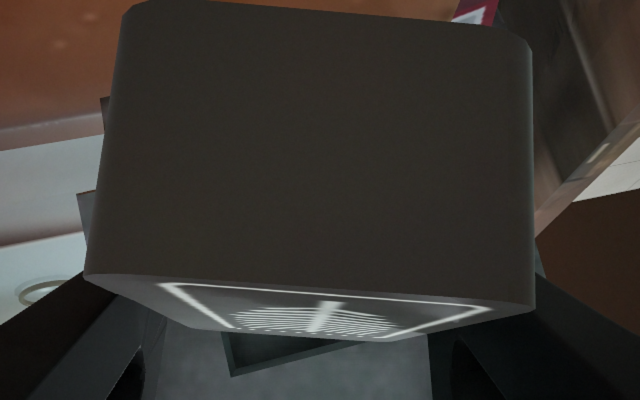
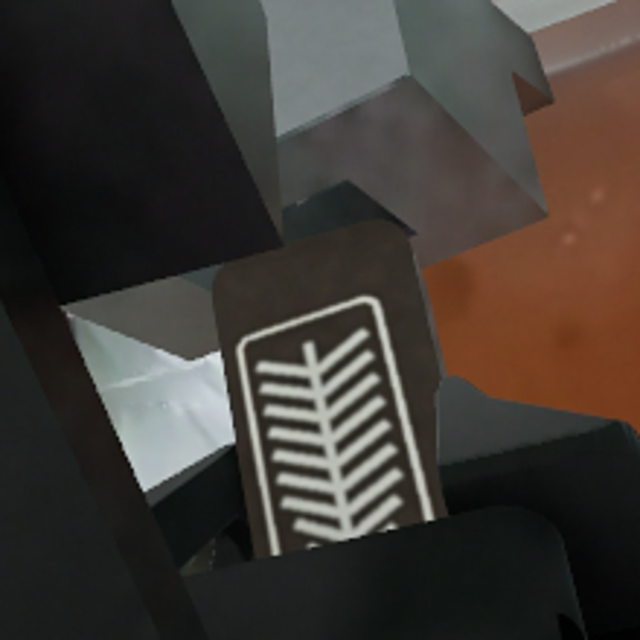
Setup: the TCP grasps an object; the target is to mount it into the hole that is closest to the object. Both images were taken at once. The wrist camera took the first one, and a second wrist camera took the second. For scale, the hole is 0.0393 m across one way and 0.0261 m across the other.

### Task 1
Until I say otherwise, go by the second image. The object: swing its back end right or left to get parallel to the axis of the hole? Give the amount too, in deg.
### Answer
Left, 2.2°
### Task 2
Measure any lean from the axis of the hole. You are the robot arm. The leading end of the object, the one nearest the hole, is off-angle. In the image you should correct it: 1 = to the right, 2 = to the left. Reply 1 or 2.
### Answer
1
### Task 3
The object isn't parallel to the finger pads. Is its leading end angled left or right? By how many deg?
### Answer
Left, 1.2°
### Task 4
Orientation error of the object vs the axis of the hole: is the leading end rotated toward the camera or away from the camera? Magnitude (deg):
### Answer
Toward, 5.2°
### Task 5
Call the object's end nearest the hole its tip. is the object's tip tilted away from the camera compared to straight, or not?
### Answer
no
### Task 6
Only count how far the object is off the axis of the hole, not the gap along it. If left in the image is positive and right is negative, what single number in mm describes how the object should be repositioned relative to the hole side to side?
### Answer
+4.3 mm
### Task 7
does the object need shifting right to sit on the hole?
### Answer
no
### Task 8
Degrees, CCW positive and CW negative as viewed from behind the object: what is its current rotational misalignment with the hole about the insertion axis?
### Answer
-18.1°
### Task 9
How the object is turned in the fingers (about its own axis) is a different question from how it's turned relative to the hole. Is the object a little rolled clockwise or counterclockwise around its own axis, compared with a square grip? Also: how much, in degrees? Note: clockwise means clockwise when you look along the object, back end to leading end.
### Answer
Clockwise, 1.4°
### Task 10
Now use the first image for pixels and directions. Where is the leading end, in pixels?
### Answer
(295, 275)
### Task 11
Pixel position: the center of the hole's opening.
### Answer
(317, 282)
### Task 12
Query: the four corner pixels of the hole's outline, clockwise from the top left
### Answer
(199, 239), (399, 191), (435, 324), (230, 377)
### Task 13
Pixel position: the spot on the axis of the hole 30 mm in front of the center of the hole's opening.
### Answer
(330, 276)
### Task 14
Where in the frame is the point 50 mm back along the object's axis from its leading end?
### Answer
(301, 216)
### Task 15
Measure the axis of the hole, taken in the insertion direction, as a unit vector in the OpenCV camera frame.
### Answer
[-0.06, 0.15, 0.99]
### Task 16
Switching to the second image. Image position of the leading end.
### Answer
(316, 259)
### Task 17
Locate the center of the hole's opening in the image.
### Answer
(289, 249)
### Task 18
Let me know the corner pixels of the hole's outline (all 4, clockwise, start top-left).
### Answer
(157, 265), (347, 179), (418, 233), (241, 307)
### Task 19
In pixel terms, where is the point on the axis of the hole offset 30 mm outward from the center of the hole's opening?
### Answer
(316, 405)
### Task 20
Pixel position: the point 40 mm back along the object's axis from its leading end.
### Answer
(364, 475)
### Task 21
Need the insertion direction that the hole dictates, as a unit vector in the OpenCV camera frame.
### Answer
[-0.17, -0.92, 0.35]
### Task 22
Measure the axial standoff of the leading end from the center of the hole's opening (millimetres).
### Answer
2.9 mm
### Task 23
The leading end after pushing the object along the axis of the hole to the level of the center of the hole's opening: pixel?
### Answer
(313, 245)
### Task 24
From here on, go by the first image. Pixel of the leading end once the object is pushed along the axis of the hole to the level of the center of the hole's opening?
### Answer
(295, 276)
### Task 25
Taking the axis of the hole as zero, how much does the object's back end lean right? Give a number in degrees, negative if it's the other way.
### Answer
-0.9
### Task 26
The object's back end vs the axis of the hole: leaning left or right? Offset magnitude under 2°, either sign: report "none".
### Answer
none
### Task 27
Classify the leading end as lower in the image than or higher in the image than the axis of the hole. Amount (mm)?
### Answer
Higher, 1.1 mm
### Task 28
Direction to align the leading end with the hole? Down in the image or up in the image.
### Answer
Down
